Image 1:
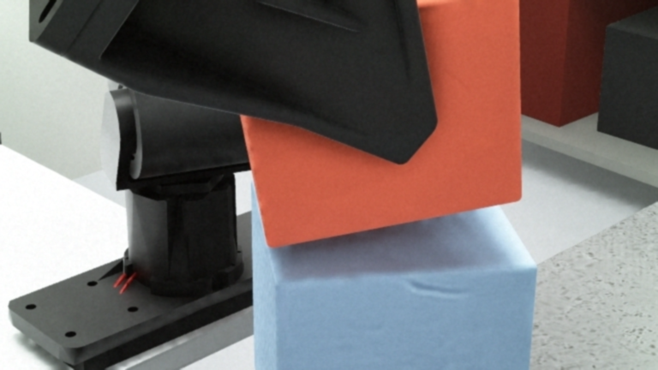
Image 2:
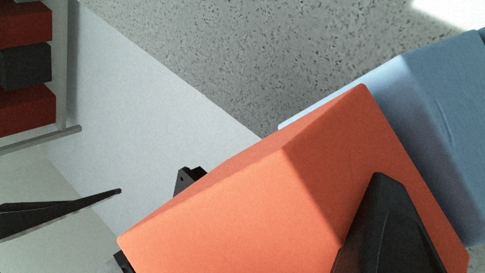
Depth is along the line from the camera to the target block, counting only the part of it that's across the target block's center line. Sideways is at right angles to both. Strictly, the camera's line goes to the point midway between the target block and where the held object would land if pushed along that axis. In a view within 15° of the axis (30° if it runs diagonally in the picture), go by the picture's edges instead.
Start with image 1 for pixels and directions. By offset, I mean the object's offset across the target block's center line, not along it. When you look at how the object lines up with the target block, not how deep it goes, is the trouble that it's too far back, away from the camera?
Yes
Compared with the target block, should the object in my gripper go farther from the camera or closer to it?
It should go closer to the camera.
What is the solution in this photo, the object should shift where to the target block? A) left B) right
B
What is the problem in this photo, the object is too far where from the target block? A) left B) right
A
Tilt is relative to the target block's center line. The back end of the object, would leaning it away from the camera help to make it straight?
Yes
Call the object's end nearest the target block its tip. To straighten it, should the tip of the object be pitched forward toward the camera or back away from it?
The tip should be pitched forward toward the camera.
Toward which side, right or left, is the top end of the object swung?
left
